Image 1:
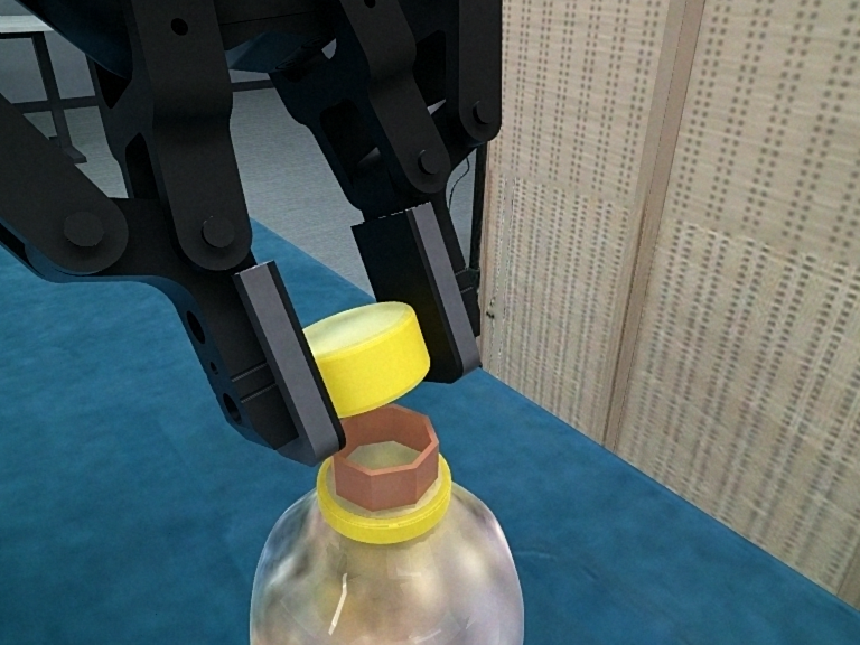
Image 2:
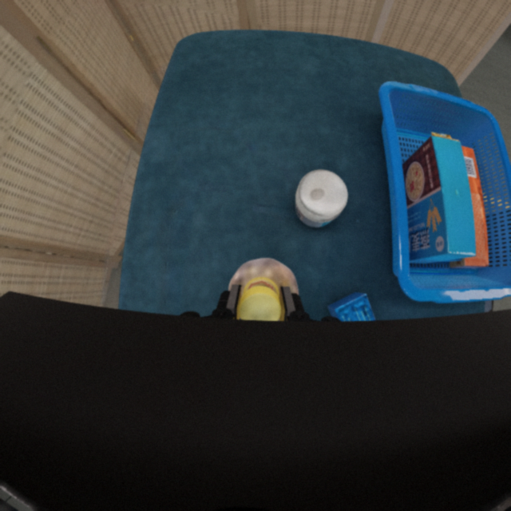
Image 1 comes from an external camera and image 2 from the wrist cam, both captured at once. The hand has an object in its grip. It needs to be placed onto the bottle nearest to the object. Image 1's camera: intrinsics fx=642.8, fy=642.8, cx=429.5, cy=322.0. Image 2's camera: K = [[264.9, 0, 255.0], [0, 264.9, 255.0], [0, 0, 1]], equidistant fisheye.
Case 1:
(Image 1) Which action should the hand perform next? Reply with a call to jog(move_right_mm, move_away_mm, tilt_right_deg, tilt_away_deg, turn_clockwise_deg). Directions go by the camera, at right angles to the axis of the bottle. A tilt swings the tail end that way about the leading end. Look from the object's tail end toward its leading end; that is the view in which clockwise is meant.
jog(3.4, -3.6, 16, -13, 0)
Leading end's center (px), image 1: x=365, y=386
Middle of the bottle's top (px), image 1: x=383, y=436
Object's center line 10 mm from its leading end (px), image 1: x=350, y=343
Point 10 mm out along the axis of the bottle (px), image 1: x=382, y=398
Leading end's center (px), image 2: x=259, y=303
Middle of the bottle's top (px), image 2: x=260, y=296
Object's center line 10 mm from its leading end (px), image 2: x=260, y=309
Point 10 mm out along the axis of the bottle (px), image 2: x=259, y=297
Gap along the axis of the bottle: 10.8 mm
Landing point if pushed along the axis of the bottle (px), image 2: x=260, y=302
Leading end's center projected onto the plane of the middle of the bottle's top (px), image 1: x=367, y=426
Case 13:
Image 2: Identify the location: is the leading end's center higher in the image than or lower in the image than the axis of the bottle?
Lower
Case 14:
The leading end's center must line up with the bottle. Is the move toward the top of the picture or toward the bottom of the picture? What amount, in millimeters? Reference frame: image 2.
Up, 4.9 mm
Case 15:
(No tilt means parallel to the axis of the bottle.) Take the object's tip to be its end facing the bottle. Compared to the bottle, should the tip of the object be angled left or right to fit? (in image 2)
Right.
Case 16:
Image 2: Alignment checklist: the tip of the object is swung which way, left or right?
left
